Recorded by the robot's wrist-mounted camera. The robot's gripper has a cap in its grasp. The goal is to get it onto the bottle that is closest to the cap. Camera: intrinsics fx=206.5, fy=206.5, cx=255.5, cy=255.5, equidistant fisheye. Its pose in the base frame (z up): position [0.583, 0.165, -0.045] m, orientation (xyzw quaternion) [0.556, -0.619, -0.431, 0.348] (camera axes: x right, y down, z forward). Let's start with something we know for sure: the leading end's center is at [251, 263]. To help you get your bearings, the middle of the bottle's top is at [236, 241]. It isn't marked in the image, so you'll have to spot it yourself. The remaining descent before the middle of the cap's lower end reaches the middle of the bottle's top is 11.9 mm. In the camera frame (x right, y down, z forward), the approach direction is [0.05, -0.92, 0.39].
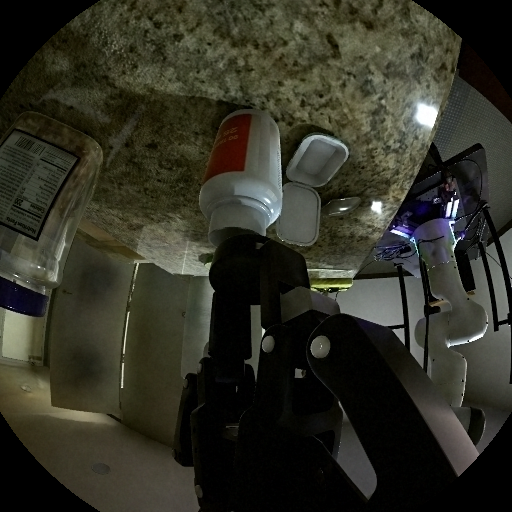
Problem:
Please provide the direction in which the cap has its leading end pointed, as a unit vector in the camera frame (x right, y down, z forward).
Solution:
[0.05, -0.71, 0.71]

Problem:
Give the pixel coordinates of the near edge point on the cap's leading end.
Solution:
[255, 233]

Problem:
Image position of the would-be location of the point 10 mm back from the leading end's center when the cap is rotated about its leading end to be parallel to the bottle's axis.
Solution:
[250, 281]

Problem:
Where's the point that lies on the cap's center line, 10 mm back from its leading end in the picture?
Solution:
[249, 277]

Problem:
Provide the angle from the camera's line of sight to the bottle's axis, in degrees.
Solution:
64

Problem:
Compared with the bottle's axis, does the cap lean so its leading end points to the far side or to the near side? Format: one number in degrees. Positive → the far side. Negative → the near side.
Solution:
22

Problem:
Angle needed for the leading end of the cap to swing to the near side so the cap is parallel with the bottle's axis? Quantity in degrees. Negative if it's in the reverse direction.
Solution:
22

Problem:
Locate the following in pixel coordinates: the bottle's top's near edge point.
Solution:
[236, 226]

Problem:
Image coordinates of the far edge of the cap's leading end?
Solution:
[248, 285]

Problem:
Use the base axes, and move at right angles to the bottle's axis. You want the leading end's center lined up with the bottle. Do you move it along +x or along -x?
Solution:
+x

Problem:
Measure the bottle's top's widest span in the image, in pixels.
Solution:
57

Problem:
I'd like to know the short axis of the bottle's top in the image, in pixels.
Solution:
26

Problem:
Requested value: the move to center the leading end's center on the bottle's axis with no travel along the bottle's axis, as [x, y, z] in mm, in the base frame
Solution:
[1.9, 8.7, 0.0]

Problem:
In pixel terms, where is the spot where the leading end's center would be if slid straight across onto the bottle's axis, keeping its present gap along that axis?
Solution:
[234, 261]

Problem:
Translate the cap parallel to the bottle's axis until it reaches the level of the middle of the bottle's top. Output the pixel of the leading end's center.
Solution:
[252, 242]

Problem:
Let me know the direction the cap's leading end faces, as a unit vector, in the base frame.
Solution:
[-0.38, 0.05, -0.93]

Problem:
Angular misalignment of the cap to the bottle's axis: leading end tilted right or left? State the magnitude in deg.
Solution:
2° right

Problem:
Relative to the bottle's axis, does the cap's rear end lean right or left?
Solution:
left

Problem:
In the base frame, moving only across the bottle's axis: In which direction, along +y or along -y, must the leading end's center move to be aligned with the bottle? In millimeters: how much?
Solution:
8.7 mm +y

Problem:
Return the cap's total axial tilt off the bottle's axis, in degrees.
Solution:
22
